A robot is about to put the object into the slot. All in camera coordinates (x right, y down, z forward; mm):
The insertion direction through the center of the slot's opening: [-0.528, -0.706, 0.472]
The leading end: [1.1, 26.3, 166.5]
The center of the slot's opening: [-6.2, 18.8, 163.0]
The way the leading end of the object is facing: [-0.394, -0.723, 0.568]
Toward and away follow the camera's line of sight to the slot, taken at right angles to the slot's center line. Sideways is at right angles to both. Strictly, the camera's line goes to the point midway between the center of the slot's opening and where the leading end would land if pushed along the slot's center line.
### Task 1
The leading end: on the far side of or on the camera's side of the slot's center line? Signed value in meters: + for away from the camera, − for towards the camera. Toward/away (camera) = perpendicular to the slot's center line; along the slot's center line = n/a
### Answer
0.008
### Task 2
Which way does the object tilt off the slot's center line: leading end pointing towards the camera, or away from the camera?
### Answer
Away
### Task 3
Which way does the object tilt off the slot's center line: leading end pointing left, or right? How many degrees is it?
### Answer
7 degrees right
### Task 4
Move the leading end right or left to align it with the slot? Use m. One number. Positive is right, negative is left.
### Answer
-0.002
